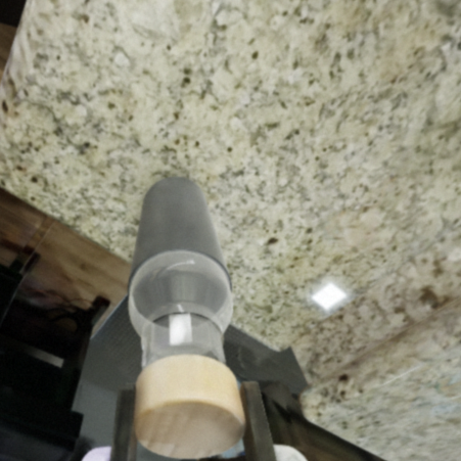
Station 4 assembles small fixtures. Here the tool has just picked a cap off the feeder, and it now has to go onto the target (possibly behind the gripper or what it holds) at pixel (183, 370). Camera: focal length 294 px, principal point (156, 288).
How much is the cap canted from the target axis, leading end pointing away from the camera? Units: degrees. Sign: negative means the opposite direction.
+1
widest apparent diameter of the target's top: 84 px
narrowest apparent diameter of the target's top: 53 px
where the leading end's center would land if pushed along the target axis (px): (184, 373)
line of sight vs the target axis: 52 deg
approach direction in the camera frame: [0.03, -0.59, 0.81]
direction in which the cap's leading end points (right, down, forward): [0.02, -0.58, 0.81]
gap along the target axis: 8.1 mm
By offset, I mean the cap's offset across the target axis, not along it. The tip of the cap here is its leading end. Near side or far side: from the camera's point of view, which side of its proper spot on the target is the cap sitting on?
Far side
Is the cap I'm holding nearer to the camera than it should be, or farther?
It's farther than it should be.
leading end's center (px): (185, 387)
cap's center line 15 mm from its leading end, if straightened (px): (187, 415)
